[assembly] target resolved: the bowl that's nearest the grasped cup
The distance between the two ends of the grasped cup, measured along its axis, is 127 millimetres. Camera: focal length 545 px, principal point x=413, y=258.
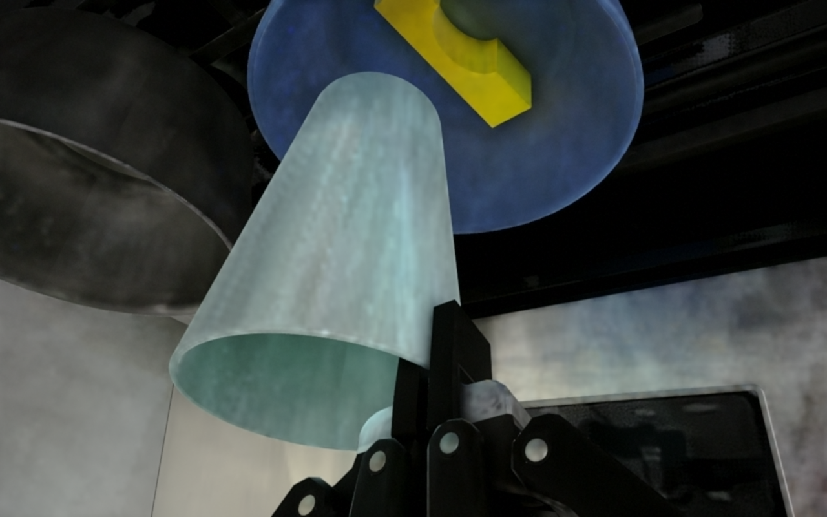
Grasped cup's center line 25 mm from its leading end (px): x=369, y=163
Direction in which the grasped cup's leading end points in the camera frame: [0.09, -0.80, 0.59]
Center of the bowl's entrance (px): x=439, y=127
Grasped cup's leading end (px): x=377, y=124
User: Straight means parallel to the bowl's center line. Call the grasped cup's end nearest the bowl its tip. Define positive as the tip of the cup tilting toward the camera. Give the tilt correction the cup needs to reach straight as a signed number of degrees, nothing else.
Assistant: 6
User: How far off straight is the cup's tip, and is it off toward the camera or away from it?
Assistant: 6°, away from the camera
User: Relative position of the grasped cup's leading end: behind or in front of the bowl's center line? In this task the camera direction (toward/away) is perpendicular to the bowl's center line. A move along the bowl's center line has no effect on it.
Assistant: In front
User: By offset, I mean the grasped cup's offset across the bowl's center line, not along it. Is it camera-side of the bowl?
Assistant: Yes.
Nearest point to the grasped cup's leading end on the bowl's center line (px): x=438, y=133
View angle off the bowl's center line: 46°
